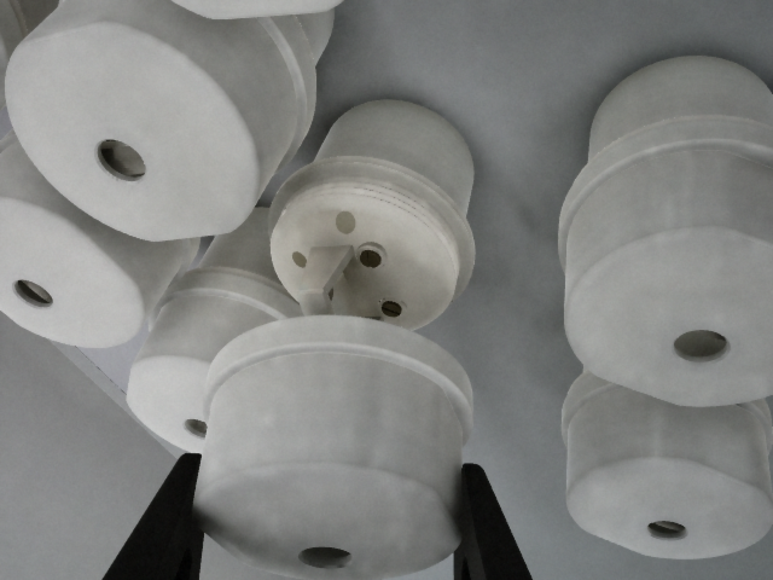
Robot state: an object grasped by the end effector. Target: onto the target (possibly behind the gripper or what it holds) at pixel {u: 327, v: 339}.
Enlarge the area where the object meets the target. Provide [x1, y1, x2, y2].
[160, 190, 550, 580]
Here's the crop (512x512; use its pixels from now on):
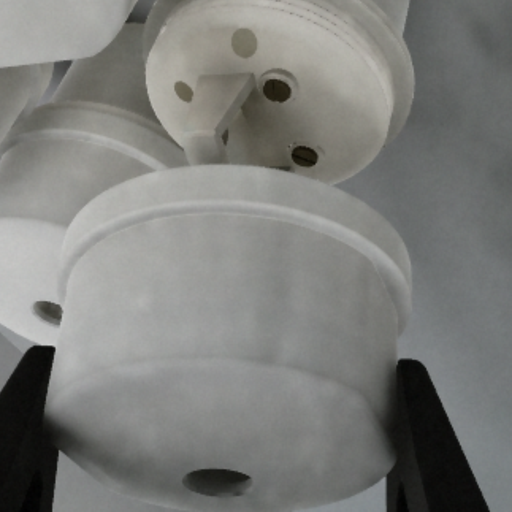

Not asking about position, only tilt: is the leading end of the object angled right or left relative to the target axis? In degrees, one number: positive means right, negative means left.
-11

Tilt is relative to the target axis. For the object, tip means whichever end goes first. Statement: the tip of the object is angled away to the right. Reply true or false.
false

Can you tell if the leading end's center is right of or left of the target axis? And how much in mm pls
right, 6.1 mm

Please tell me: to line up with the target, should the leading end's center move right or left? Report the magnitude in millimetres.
left, 6.1 mm

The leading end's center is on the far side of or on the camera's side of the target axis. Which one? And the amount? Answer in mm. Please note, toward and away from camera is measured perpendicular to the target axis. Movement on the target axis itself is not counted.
camera's side, 2.8 mm

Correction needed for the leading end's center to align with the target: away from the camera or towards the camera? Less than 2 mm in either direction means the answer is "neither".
away
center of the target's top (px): [220, 196]
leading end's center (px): [237, 272]
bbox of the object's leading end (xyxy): [63, 162, 410, 355]
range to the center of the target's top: 15.3 cm
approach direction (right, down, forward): [0.22, -0.71, 0.67]
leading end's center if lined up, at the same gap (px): [194, 268]
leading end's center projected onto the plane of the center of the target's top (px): [260, 199]
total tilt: 11 degrees
